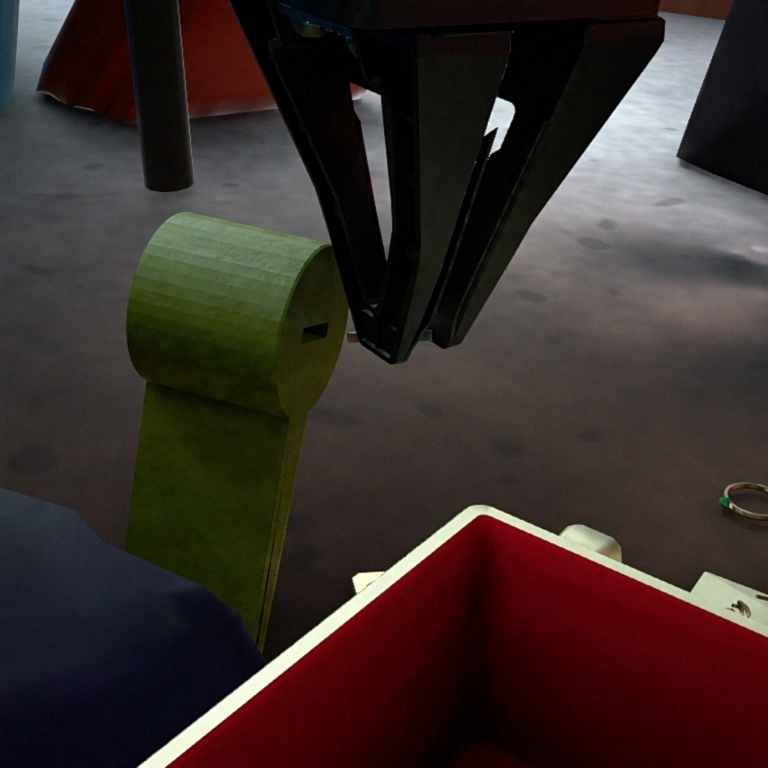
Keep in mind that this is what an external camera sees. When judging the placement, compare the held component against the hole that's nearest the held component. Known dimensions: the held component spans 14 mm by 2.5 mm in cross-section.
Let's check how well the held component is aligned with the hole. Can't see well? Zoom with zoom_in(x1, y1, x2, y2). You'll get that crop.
zoom_in(220, 230, 460, 470)
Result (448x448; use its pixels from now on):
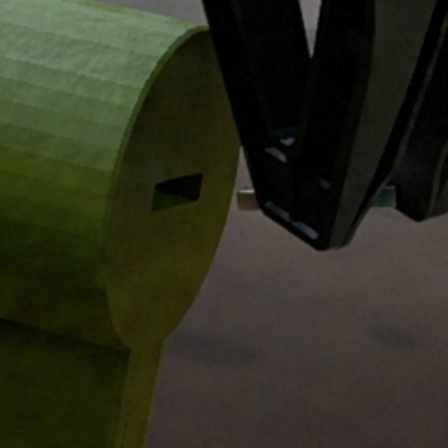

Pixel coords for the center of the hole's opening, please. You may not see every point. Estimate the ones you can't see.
(177, 191)

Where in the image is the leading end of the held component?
(240, 198)

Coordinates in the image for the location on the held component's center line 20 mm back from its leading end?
(400, 194)

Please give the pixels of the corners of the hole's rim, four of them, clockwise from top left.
(155, 182), (203, 171), (198, 200), (150, 212)

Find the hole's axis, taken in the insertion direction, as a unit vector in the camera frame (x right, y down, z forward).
[-0.93, -0.24, 0.29]

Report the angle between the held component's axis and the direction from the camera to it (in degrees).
68 deg

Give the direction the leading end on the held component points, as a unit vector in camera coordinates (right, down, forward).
[-0.93, 0.01, 0.36]

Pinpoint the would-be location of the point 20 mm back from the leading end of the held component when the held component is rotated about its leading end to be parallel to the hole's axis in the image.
(398, 237)

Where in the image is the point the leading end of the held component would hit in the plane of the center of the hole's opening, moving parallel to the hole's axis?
(184, 185)

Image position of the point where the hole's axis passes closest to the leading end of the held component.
(233, 205)

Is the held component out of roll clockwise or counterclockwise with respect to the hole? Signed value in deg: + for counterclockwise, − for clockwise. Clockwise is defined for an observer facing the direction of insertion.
+6

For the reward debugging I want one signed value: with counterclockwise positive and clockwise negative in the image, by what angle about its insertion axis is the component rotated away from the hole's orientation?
6°

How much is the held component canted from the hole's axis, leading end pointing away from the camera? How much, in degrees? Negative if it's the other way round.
+4

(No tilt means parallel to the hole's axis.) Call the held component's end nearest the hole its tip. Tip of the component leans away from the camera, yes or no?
Yes

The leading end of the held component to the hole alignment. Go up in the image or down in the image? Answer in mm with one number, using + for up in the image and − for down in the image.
-1

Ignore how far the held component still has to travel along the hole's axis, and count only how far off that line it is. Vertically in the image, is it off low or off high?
High

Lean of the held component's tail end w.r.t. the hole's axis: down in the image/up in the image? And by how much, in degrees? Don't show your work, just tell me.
up, 14 deg

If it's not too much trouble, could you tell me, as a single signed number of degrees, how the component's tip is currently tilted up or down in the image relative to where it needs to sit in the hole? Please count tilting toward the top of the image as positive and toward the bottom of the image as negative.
-14°

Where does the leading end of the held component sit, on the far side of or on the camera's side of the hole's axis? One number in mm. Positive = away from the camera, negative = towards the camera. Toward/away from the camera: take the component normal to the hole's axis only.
+2

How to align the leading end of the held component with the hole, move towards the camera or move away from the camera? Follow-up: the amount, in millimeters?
towards, 2 mm
